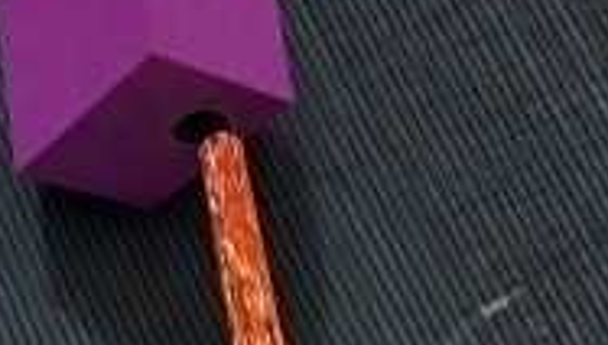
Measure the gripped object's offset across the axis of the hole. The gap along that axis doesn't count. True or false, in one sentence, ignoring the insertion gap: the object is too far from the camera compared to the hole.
False, it is not too far from the camera.
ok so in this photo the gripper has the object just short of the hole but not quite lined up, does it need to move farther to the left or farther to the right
farther to the left
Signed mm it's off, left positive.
-3.3 mm
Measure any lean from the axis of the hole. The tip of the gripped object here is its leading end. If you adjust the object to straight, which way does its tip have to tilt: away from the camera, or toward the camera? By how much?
Toward the camera, 28 degrees
